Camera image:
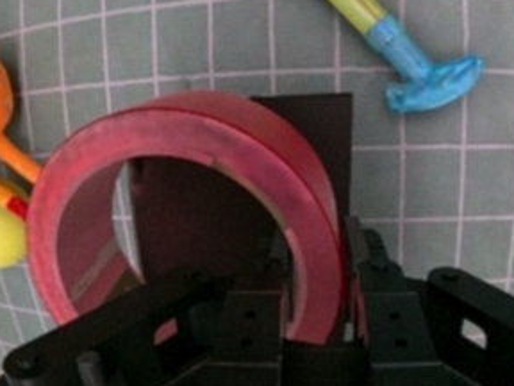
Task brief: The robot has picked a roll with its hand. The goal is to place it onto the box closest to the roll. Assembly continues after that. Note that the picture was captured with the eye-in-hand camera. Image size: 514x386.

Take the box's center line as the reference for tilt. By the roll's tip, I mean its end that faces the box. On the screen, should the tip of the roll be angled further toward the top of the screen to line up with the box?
No
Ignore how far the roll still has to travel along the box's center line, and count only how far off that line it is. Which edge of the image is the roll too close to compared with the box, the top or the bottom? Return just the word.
top
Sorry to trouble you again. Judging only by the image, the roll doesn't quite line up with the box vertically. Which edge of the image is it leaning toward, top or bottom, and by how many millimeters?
Top, 8.7 mm
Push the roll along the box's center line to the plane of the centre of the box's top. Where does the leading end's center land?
[213, 213]
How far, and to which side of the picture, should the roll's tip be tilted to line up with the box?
6° to the right
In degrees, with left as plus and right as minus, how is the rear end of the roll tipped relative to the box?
-6°
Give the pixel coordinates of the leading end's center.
[203, 225]
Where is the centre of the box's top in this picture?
[233, 233]
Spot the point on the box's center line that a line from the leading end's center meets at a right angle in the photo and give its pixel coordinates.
[224, 246]
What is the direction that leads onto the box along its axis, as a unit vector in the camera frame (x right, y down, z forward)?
[0.04, -0.24, 0.97]
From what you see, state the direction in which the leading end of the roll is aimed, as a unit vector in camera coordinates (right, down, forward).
[-0.06, -0.28, 0.96]
